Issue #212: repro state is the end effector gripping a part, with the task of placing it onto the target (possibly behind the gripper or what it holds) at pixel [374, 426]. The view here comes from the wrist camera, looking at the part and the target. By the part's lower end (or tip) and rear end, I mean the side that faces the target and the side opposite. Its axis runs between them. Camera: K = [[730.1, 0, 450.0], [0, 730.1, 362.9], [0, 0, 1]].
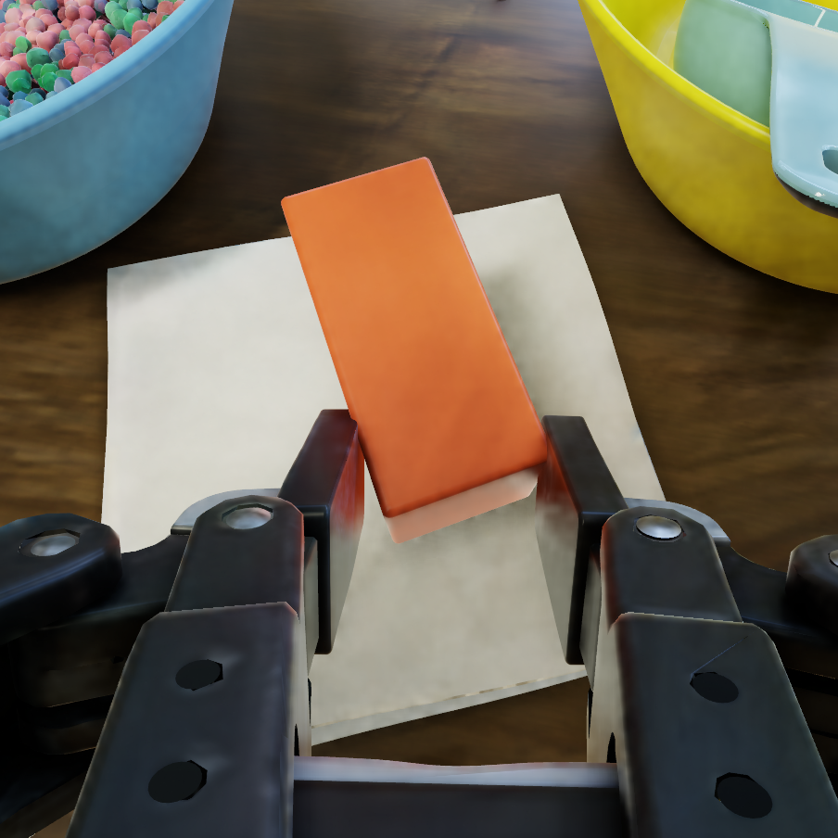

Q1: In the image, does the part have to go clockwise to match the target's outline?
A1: Yes.
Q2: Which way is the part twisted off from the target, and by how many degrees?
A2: Counterclockwise, 9.0°
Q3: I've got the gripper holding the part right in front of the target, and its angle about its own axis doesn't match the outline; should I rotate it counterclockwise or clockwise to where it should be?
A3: Rotate it 9.0° clockwise.
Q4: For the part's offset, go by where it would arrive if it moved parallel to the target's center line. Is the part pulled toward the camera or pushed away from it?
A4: pulled
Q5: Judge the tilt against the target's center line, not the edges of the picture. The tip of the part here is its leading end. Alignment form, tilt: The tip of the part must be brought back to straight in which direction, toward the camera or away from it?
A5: The tip must be brought back 9.7° toward the camera.
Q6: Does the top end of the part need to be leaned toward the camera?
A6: No
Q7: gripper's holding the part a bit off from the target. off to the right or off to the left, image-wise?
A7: to the right
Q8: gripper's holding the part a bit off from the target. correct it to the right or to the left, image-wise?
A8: to the left
